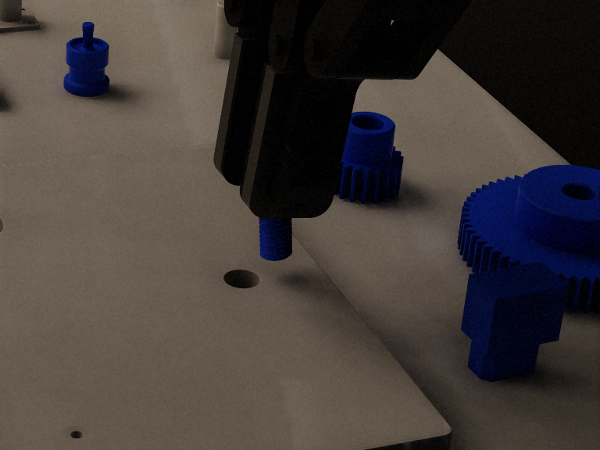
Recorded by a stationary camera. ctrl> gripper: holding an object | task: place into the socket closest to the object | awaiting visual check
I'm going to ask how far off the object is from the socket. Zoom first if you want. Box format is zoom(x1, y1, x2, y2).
zoom(190, 160, 370, 340)
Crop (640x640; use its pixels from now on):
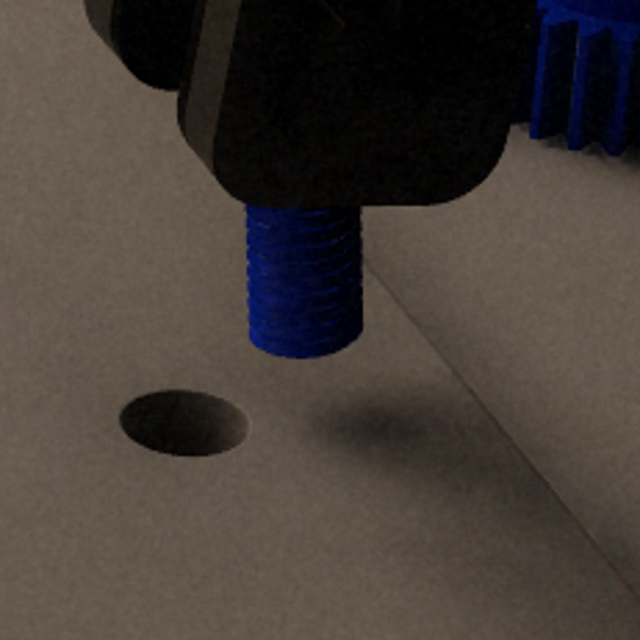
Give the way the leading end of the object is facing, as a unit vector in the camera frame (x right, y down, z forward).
[0.01, 0.87, 0.48]
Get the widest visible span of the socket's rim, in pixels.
125 px
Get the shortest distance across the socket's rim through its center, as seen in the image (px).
63 px
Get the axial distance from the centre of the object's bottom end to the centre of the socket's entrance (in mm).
6 mm
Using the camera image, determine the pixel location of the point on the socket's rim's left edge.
[121, 416]
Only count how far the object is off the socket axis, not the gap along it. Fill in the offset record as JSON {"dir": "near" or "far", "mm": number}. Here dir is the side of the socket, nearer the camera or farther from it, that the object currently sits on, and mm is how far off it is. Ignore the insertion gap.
{"dir": "far", "mm": 4}
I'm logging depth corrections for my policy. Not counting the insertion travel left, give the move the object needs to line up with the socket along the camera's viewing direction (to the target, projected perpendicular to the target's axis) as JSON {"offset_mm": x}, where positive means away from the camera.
{"offset_mm": -4}
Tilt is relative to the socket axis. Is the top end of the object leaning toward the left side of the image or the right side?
Left side
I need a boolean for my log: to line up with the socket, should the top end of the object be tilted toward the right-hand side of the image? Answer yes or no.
yes
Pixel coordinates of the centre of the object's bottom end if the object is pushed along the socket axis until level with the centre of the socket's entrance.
[299, 406]
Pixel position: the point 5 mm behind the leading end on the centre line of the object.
[304, 269]
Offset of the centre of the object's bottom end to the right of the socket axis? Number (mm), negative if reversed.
8
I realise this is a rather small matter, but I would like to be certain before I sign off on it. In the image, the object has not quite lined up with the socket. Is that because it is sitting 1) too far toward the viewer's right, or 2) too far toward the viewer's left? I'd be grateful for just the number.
1
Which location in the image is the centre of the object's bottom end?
[305, 330]
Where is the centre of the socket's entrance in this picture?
[185, 421]
